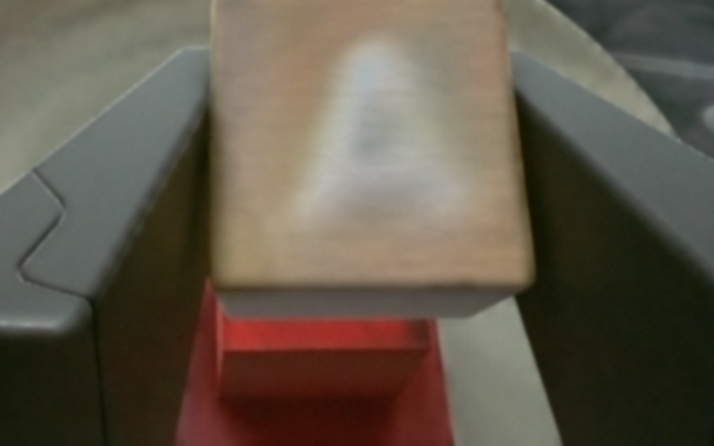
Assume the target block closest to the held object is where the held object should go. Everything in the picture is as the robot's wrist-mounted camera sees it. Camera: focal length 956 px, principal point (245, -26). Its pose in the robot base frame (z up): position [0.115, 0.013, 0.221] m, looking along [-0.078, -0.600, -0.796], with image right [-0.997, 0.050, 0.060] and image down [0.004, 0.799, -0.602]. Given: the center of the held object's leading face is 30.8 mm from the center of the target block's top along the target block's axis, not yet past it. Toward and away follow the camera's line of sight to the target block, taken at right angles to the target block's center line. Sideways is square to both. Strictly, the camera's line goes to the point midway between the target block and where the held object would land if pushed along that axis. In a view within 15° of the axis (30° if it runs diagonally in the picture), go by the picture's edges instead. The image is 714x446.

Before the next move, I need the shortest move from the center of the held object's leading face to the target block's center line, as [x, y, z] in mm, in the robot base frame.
[-1.5, -5.2, 0.0]
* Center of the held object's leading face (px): (343, 193)
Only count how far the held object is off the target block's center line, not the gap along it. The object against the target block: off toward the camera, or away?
toward the camera
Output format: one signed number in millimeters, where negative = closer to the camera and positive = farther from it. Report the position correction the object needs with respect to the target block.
5.3
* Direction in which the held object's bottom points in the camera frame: [0.02, 0.42, 0.91]
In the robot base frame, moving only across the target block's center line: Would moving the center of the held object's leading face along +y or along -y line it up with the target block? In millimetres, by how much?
5.2 mm -y
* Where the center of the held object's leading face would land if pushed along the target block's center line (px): (313, 281)
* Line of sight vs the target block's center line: 23 deg
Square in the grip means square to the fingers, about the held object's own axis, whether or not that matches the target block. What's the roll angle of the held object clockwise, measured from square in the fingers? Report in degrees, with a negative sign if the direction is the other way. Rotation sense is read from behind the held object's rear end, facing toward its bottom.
-1
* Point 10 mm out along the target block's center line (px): (329, 220)
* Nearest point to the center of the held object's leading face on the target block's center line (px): (350, 154)
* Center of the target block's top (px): (320, 246)
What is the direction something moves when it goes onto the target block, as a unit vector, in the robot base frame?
[0.00, 0.00, -1.00]
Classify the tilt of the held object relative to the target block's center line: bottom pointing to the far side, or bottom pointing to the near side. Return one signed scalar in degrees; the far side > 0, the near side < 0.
13
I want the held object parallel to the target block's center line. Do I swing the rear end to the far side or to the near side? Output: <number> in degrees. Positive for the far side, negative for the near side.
13
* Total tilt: 13 deg
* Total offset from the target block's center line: 5.4 mm
